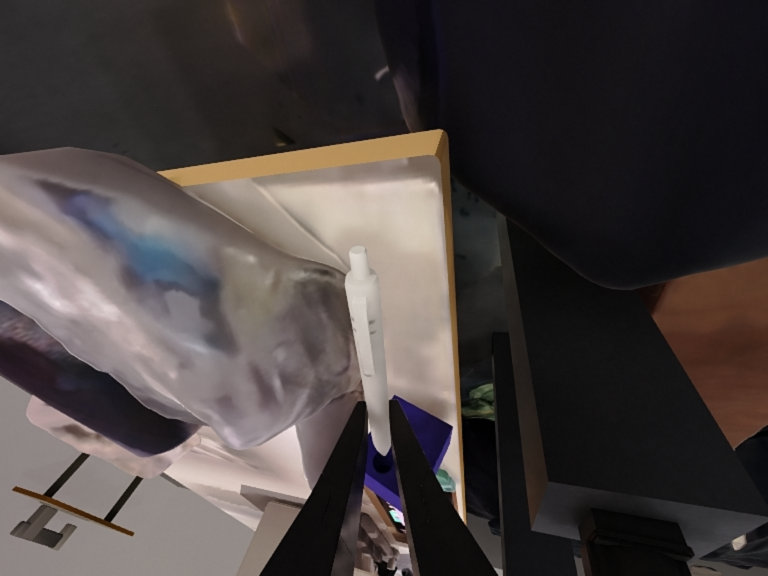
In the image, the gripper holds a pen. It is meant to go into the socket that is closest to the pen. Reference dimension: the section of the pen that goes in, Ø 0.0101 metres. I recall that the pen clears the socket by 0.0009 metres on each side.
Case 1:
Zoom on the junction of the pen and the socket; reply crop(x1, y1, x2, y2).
crop(340, 410, 440, 510)
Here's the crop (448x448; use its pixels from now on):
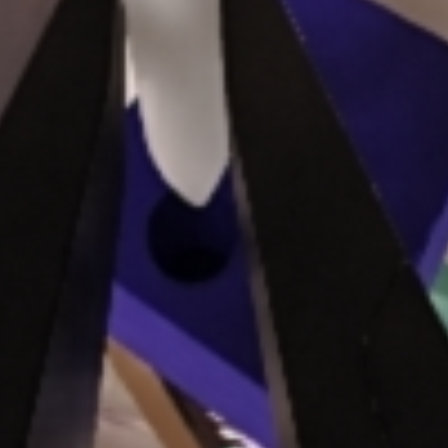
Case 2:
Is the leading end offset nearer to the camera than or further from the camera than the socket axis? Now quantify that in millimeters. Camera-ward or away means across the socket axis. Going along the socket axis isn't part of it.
further, 0.1 mm
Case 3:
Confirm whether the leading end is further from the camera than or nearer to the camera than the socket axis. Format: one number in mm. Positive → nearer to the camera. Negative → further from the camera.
-0.1
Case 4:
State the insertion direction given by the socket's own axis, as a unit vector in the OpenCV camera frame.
[0.06, 0.77, 0.64]
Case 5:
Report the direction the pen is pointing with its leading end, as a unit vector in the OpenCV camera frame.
[0.05, 0.75, 0.66]
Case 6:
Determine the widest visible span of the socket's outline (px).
99 px
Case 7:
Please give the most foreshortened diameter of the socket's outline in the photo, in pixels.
90 px
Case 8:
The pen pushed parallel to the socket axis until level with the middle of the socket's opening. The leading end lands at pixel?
(202, 230)
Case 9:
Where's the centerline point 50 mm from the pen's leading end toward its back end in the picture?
(174, 16)
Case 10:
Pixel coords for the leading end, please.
(199, 204)
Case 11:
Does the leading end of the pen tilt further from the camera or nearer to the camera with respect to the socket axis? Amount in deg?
further, 1 degree
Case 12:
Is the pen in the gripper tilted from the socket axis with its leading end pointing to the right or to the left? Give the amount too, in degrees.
0 degrees
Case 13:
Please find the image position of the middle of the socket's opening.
(191, 232)
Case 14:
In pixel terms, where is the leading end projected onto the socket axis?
(187, 207)
